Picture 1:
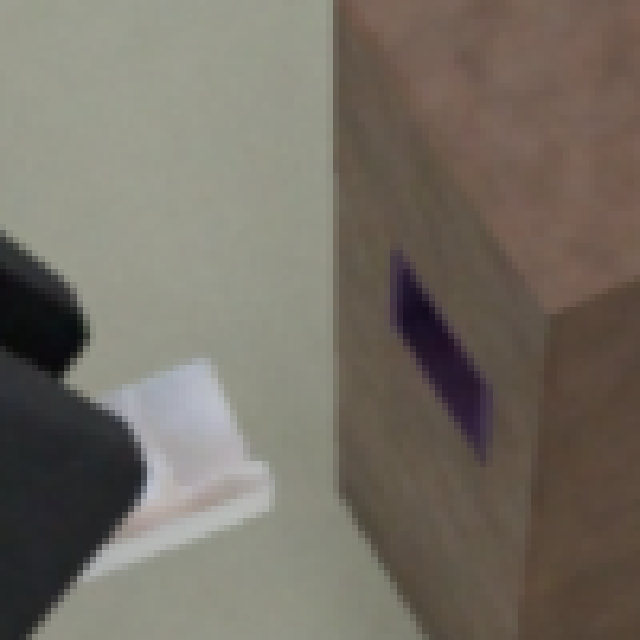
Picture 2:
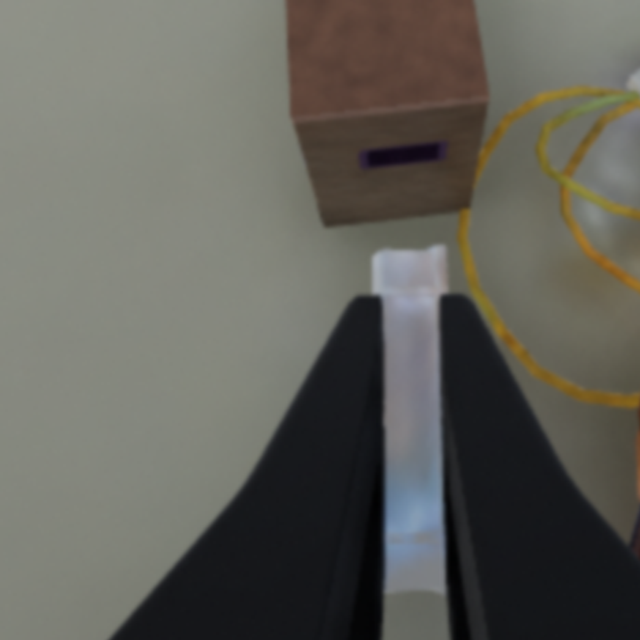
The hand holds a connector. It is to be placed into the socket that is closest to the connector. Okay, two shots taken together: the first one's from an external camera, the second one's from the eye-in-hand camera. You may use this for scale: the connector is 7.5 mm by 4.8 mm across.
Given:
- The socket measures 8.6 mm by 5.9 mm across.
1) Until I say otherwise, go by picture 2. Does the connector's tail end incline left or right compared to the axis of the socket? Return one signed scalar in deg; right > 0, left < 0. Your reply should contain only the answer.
-5

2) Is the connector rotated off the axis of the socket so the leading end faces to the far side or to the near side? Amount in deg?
Near side, 4°

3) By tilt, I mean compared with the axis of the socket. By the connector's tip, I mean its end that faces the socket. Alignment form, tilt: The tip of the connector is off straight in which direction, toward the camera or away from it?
The tip is off straight by 4° toward the camera.

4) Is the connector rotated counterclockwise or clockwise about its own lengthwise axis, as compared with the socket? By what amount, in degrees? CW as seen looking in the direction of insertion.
Clockwise, 16°
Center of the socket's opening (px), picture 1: (439, 355)
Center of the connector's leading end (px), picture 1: (246, 429)
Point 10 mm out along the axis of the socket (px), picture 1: (259, 431)
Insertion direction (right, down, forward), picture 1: [0.90, -0.39, 0.21]
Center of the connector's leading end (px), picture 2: (409, 247)
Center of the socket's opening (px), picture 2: (403, 155)
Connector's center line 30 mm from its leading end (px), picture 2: (414, 571)
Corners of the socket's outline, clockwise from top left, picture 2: (366, 151), (439, 143), (438, 159), (368, 167)
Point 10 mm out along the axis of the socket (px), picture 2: (412, 242)
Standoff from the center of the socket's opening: 10.5 mm
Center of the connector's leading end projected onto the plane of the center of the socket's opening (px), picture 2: (399, 156)
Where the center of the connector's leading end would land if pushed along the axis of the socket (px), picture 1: (435, 350)
